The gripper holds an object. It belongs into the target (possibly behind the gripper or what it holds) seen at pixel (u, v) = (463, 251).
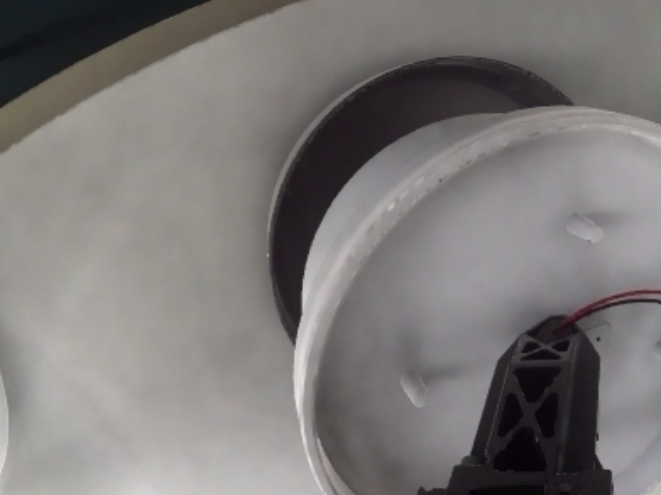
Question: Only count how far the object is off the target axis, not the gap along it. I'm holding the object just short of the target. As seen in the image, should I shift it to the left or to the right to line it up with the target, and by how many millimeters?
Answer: To the right, 1.4 mm

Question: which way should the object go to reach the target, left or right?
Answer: right

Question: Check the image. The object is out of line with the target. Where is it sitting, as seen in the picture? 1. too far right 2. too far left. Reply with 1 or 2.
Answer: 2

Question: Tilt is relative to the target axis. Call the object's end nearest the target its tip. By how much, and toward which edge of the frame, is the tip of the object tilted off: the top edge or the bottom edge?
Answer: 2° toward the top edge

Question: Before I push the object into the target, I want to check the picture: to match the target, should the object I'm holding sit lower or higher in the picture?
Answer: higher

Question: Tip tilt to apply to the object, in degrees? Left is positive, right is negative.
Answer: +2°

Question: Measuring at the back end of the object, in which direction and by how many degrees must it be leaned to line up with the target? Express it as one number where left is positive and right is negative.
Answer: -2°

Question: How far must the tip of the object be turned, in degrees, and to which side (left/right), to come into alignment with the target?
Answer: 2 degrees, left
